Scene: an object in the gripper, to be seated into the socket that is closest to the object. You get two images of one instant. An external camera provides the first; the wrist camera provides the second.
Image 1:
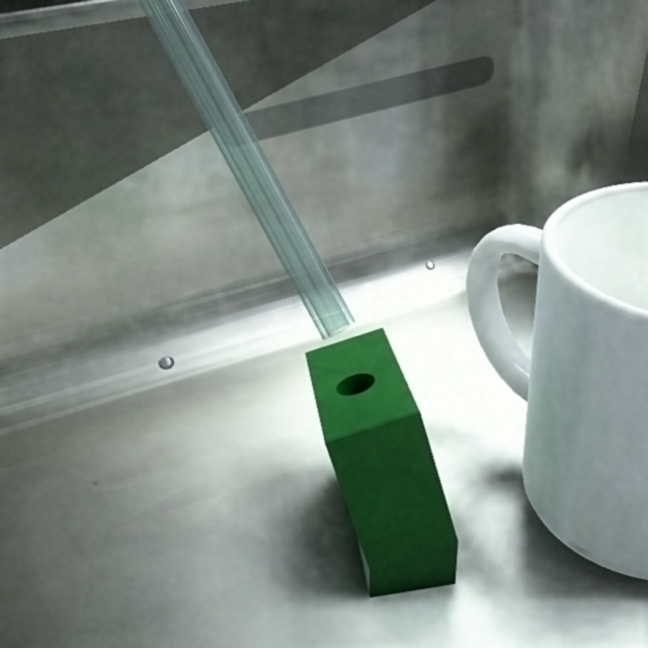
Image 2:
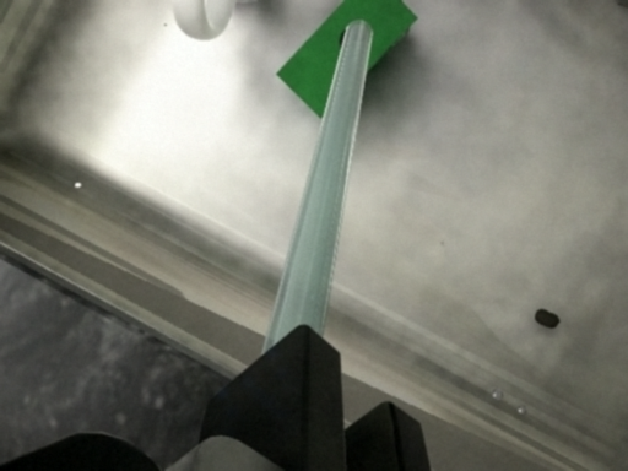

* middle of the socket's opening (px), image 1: (355, 384)
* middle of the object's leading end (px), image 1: (339, 330)
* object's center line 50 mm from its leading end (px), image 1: (248, 163)
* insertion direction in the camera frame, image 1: [0.29, 0.87, 0.40]
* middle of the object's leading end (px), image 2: (359, 33)
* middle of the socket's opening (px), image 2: (353, 41)
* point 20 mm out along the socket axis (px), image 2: (352, 41)
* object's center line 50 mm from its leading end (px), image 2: (348, 83)
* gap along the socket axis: 19 mm
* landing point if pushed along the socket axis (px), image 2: (359, 34)
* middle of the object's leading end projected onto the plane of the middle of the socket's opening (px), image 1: (358, 389)

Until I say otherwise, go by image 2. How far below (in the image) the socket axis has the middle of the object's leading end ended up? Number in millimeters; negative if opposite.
-3

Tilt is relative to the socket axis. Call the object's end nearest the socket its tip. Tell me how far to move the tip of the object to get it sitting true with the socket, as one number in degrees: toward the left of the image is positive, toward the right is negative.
4°

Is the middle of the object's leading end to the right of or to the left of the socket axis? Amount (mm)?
right, 2 mm

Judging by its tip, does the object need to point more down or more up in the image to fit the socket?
down

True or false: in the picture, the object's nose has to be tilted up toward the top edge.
False

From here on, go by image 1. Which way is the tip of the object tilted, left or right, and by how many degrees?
Right, 10 degrees

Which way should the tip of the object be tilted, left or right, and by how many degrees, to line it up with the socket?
Left, 10 degrees
